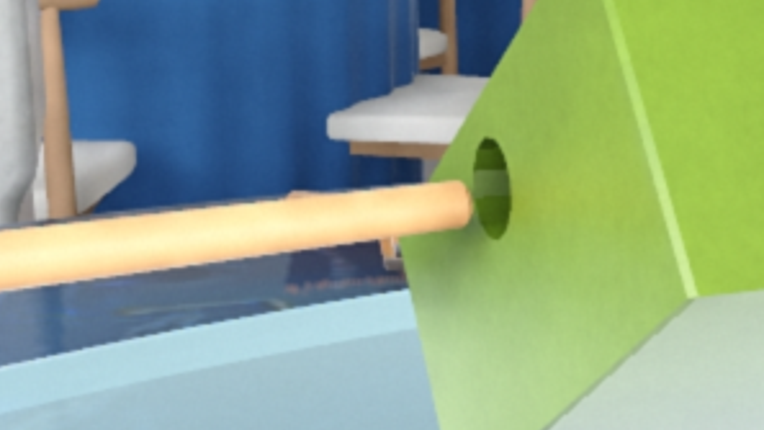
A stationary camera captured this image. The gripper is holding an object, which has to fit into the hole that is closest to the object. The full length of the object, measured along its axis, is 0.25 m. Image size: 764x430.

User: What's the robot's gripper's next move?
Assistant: Shift the object 3 mm nearer to the camera. Then guide it straight in.

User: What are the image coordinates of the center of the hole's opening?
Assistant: [491, 188]

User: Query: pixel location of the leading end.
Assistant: [466, 203]

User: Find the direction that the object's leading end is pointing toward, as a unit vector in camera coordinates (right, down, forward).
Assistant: [0.95, -0.13, 0.29]

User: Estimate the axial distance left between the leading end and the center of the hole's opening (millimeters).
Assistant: 2 mm

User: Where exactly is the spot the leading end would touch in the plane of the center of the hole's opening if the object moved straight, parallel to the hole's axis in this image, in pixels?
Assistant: [483, 201]

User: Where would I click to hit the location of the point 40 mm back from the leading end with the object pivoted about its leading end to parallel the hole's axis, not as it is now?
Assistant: [101, 236]
